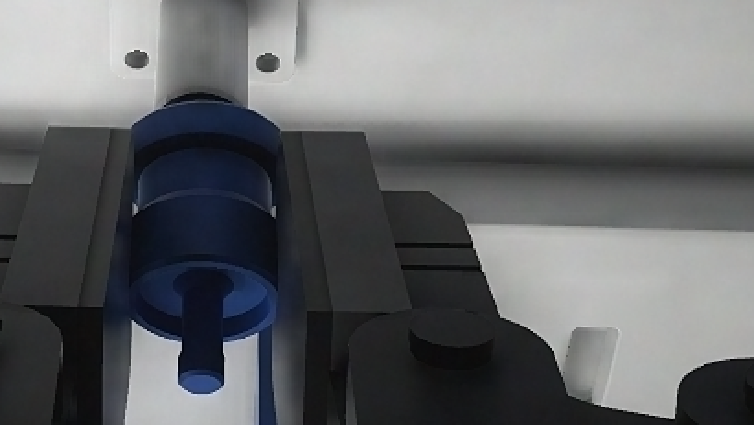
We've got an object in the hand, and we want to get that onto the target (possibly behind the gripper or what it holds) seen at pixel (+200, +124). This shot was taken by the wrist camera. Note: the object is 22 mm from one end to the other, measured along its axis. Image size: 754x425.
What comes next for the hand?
Tilt the object's tail end 9 deg toward the viewer, pivoting on its leading end. Then guide it straight on.
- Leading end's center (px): (205, 148)
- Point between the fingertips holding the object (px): (203, 277)
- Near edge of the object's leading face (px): (207, 97)
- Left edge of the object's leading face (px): (120, 147)
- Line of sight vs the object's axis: 54 deg
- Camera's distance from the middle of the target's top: 16.8 cm
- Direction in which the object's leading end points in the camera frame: [0.02, -0.75, 0.66]
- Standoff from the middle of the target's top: 0.0029 m
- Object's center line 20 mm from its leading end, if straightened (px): (200, 334)
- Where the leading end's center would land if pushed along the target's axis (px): (206, 124)
